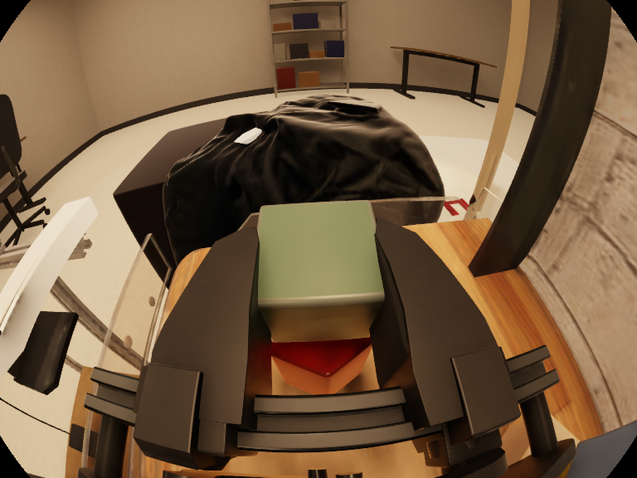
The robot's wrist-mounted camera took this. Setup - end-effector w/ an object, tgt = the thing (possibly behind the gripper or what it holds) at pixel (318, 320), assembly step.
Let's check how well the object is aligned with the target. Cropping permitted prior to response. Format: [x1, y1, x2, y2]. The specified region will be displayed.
[230, 190, 460, 420]
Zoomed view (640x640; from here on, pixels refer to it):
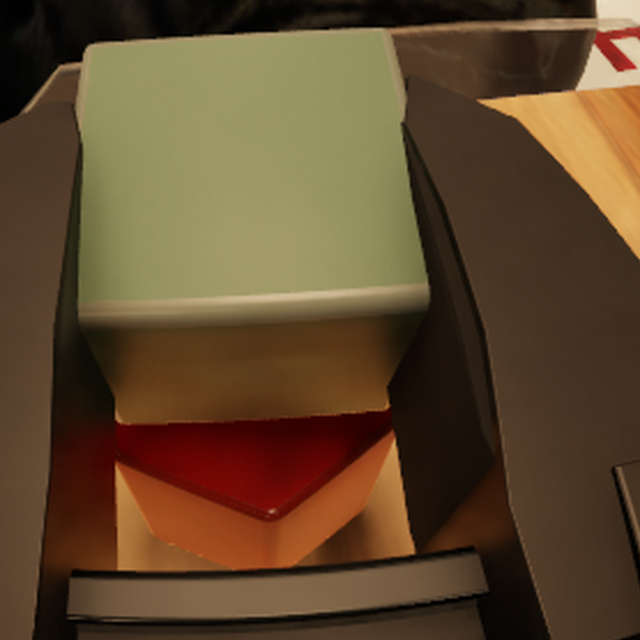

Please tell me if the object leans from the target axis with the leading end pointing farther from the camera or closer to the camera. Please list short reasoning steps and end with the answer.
Leading end at [247, 300]
20 mm back along its center line: [241, 205]
If it were straight, that would be at [240, 177]
The difference has a component of 25.9 px closer to the camera
At about 7.93 px/mm, that's 25.9 / 7.93 = 3.3 mm
Its tail end leans asin(3.3 / 20) = 9° that way, so its leading end points farther from the camera
Answer: Farther

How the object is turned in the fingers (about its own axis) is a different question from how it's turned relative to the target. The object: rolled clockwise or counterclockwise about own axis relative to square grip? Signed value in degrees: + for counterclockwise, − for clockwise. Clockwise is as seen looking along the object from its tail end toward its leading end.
0

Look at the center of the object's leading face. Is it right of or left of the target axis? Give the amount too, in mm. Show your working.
Leading end at [247, 300], target at [247, 362]
Gap along the axis ≈ 13.6 mm
Pushed straight on, it lands at [251, 360]
Its miss has a component of 4.6 px right
Scale that way ≈ 7.76 px/mm
Offset = 4.6 / 7.76 = 0.6 mm
Answer: 0.6 mm right
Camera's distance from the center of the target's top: 9.4 cm
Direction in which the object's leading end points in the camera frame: [0.03, 0.62, 0.78]
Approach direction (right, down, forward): [0.04, 0.74, 0.67]
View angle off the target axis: 30°
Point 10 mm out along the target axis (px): [244, 320]
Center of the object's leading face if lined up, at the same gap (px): [242, 303]
